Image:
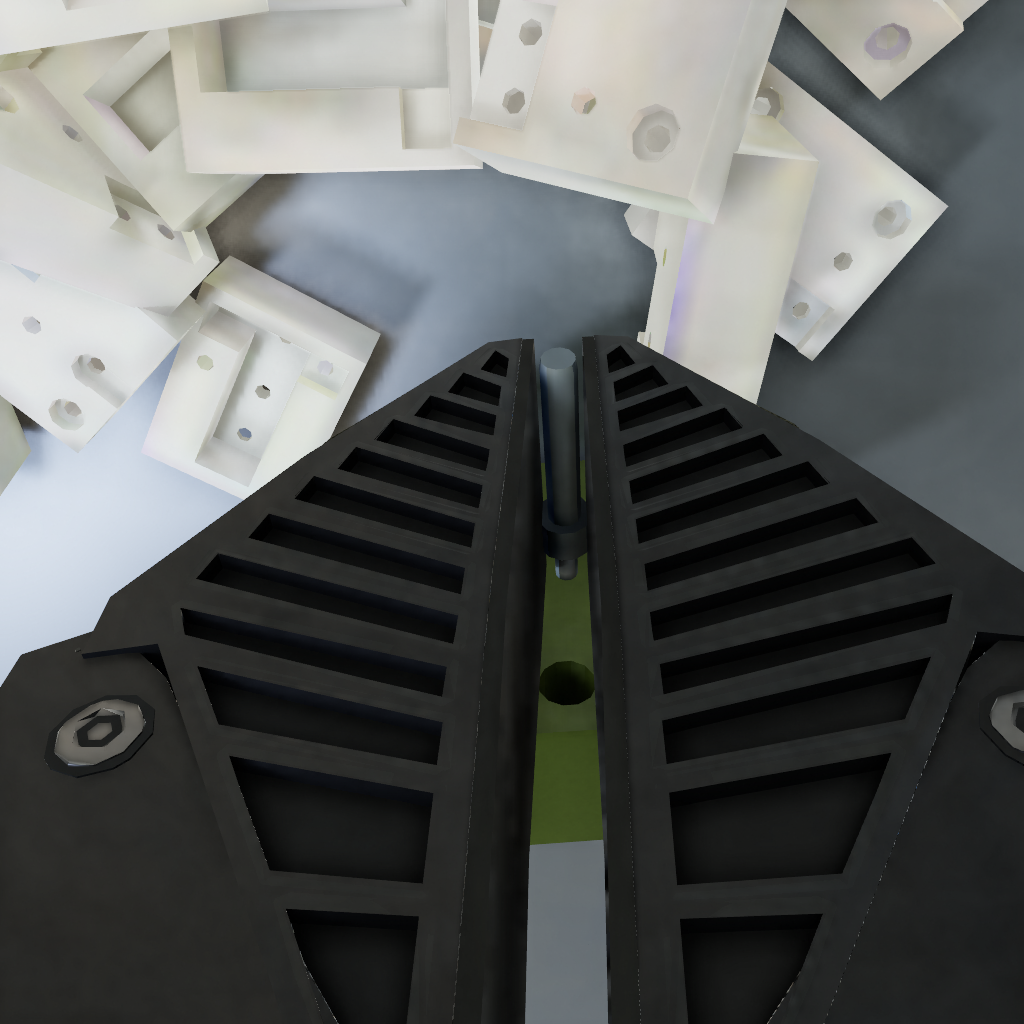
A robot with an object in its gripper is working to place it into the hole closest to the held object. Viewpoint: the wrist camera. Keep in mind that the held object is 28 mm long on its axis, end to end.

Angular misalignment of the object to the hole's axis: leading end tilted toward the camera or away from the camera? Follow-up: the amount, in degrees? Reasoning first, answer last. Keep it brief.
Leading end at (566, 571)
20 mm back along its center line: (562, 429)
If it were straight, that would be at (566, 410)
The difference has a component of 16.4 px toward the camera
At about 5.0 px/mm, that's 16.4 / 5.0 = 3.3 mm
Its tail end leans asin(3.3 / 20) = 9° that way, so its leading end points away from the camera
=> 9 degrees away
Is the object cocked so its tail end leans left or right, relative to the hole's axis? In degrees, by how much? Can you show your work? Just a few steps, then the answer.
Leading end at (566, 571)
20 mm back along its center line: (562, 429)
If it were straight, that would be at (566, 410)
The difference has a component of 4.4 px left
At about 10.36 px/mm, that's 4.4 / 10.36 = 0.4 mm
Its tail end leans asin(0.4 / 20) = 1° that way, so its leading end points right
=> 1 degree left
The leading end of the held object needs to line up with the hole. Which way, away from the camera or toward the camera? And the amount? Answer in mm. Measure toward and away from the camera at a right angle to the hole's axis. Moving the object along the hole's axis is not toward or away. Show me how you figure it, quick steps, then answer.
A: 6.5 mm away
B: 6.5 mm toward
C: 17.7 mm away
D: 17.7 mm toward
Leading end at (566, 571), hole at (567, 682)
Gap along the axis ≈ 23.8 mm
Pushed straight in, it lands at (566, 719)
Its miss has a component of 37.4 px toward the camera
Scale that way ≈ 5.75 px/mm
Offset = 37.4 / 5.75 = 6.5 mm
=> A
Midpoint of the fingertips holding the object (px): (562, 466)
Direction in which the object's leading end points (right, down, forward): [0.06, 0.72, 0.69]
